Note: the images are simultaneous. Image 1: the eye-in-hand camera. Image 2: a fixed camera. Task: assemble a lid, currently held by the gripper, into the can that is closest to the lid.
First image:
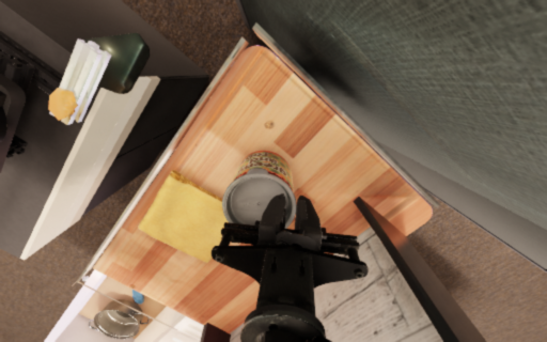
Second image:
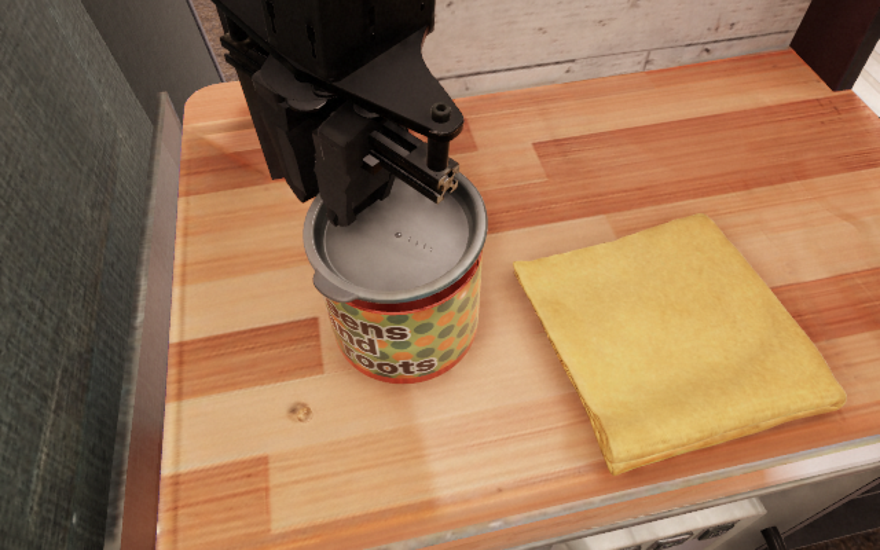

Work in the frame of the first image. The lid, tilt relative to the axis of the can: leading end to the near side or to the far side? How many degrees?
Far side, 4°

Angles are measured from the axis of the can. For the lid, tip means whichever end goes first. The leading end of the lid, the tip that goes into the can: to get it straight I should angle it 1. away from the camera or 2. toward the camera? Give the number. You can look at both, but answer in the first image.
2
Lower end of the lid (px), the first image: [259, 203]
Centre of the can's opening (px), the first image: [260, 200]
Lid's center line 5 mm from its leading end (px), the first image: [259, 206]
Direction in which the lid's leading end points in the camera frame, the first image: [0.02, -0.35, 0.94]
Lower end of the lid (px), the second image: [397, 233]
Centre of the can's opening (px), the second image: [397, 243]
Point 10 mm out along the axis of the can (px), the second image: [395, 225]
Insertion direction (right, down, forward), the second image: [0.01, 0.60, 0.80]
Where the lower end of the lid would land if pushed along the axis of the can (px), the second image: [398, 242]
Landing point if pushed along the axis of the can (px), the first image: [260, 200]
